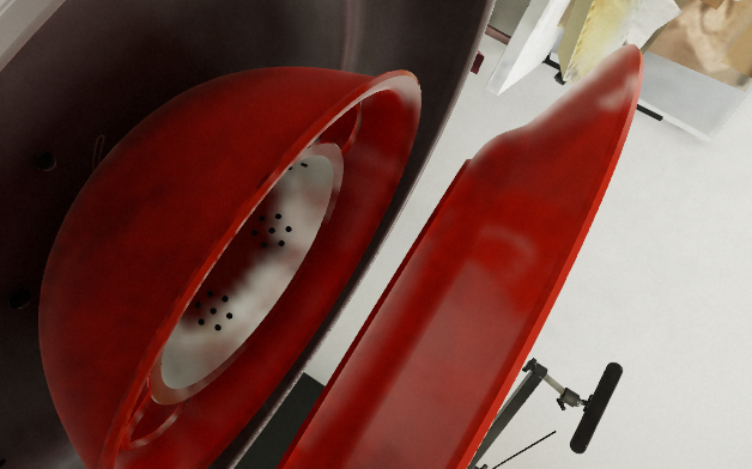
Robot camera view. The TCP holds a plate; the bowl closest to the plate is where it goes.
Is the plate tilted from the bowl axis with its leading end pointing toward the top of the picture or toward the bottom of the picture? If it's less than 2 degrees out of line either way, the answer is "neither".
neither
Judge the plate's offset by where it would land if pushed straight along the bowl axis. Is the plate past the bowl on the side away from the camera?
Yes
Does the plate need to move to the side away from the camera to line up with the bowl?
No
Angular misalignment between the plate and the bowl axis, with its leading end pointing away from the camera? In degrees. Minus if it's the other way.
-4
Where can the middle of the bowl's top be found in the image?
(296, 296)
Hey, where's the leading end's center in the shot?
(362, 330)
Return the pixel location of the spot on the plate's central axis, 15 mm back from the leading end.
(396, 351)
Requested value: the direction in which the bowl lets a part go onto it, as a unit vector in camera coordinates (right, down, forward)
[-0.85, -0.51, 0.15]
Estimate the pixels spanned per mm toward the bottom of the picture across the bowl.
3.0
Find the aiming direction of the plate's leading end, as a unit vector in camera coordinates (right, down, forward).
[-0.85, -0.52, 0.08]
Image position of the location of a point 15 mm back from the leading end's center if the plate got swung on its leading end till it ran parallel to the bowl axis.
(396, 352)
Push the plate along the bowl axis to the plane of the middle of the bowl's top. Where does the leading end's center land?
(313, 299)
